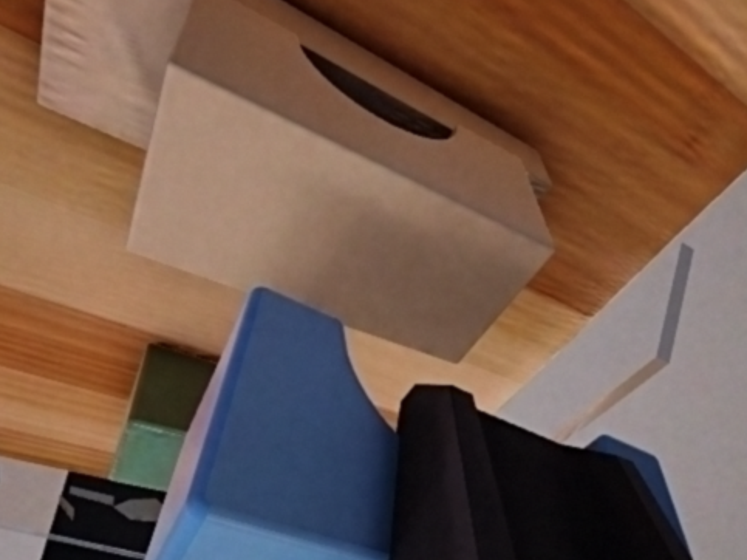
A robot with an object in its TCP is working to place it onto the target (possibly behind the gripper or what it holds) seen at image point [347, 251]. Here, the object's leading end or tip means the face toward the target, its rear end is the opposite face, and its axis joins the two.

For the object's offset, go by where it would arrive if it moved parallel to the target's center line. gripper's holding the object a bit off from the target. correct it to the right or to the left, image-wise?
to the left
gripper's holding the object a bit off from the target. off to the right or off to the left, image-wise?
to the right
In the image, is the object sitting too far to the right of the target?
Yes
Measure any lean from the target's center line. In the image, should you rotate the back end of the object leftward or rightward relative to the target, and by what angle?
Rightward, 5°
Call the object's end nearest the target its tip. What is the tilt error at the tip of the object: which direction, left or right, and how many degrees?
Right, 5°
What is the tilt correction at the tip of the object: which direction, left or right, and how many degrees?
Left, 5°
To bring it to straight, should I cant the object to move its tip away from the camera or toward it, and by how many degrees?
Tip toward the camera, 3°
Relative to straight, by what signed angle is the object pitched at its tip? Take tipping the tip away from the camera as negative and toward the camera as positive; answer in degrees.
-3°
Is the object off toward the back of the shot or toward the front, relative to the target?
Toward the back
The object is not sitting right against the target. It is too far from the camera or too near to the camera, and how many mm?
Too far from the camera, by 11.5 mm.
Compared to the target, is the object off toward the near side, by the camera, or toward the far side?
Toward the far side, 11.5 mm.
